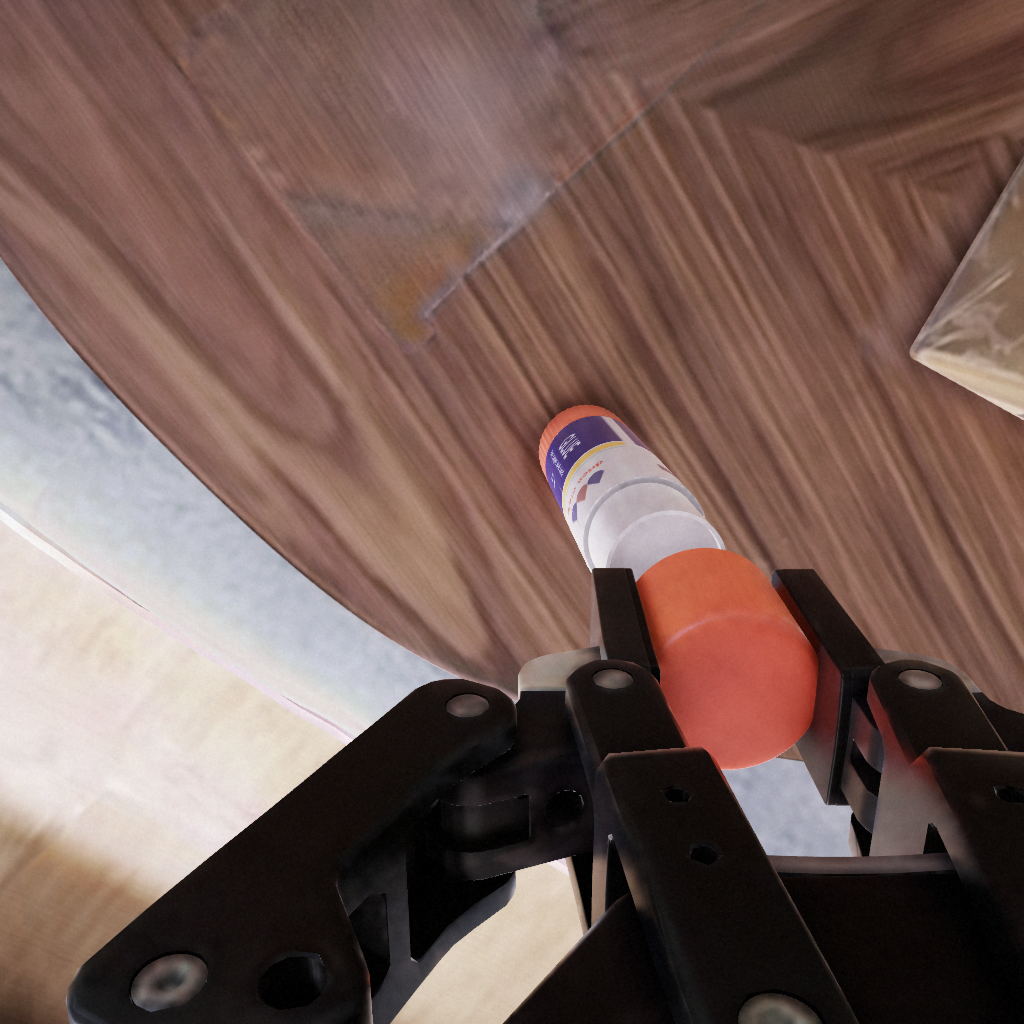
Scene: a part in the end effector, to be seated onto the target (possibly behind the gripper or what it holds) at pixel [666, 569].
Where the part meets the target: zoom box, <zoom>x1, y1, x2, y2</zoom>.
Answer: <zoom>530, 420, 870, 760</zoom>
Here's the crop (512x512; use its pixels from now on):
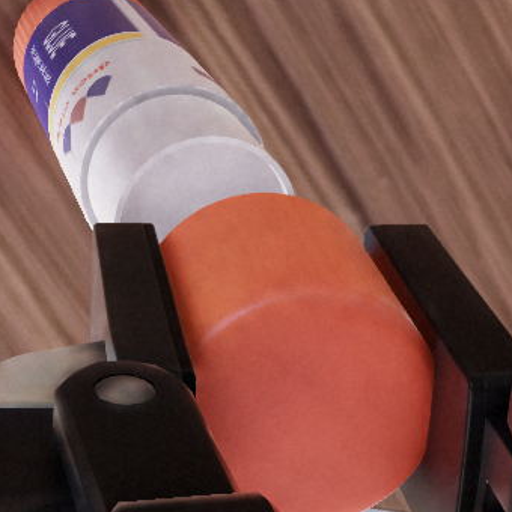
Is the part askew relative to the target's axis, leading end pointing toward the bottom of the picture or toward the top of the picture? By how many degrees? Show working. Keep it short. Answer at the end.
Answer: Leading end at (256, 302)
20 mm back along its center line: (294, 387)
If it were straight, that would be at (310, 382)
The difference has a component of 4.6 px toward the bottom of the picture
At about 9.07 px/mm, that's 4.6 / 9.07 = 0.5 mm
Its back end leans asin(0.5 / 20) = 1° that way, so its leading end points toward the top of the picture
So: up, 1°
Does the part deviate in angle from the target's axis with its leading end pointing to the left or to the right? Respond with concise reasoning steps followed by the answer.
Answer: Leading end at (256, 302)
20 mm back along its center line: (294, 387)
If it were straight, that would be at (310, 382)
The difference has a component of 15.0 px to the left
At about 9.75 px/mm, that's 15.0 / 9.75 = 1.5 mm
Its back end leans asin(1.5 / 20) = 4° that way, so its leading end points to the right
So: right
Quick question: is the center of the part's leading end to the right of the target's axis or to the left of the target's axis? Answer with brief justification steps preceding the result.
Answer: Leading end at (256, 302), target at (206, 225)
Gap along the axis ≈ 21.1 mm
Pushed straight on, it lands at (210, 236)
Its miss has a component of 4.9 px to the right
Scale that way ≈ 7.76 px/mm
Offset = 4.9 / 7.76 = 0.6 mm
So: right
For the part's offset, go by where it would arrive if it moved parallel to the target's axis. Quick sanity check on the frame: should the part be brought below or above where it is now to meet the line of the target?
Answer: Above
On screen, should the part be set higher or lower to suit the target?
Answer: higher
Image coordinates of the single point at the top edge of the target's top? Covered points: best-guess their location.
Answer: (210, 135)
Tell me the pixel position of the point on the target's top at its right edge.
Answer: (298, 222)
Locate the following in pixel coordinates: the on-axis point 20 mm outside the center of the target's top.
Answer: (248, 287)
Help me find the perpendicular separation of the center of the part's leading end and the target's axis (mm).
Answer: 1.6 mm
